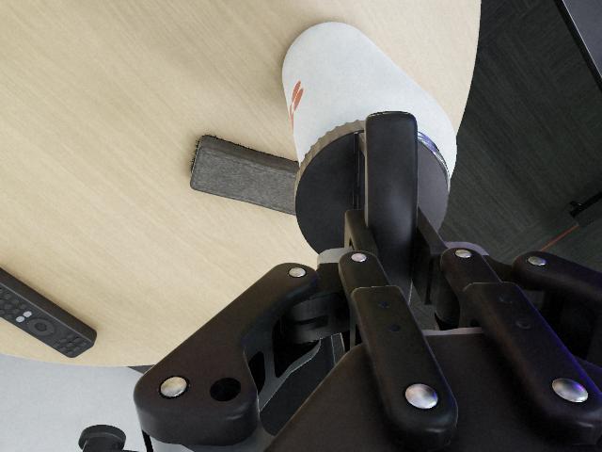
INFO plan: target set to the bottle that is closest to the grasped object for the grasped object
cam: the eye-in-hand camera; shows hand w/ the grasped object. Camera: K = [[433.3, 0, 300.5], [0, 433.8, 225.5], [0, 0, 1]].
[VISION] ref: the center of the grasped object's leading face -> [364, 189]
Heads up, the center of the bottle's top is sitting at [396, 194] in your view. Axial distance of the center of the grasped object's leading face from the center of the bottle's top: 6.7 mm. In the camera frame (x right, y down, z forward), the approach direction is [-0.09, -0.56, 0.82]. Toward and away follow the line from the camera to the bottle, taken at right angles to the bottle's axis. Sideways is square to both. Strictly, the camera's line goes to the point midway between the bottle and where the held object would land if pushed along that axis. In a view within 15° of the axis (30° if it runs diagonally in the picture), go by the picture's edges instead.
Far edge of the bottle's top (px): [414, 234]
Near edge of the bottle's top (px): [374, 149]
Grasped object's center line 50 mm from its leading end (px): [383, 234]
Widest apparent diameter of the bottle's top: 115 px
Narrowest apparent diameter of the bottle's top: 92 px
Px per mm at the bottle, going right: 2.0
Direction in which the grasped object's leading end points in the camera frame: [-0.01, -0.42, 0.91]
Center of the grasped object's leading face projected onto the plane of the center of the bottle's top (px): [361, 182]
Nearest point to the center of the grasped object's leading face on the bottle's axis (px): [399, 201]
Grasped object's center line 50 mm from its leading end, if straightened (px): [392, 251]
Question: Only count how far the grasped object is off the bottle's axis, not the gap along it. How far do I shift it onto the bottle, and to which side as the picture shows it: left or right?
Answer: 12 mm to the right
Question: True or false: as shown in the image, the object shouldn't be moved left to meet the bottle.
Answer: True
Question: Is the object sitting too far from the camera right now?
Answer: No
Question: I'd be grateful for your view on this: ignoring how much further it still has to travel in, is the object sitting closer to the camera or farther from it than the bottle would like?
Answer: closer
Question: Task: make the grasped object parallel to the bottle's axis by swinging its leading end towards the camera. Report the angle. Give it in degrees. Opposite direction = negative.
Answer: 10
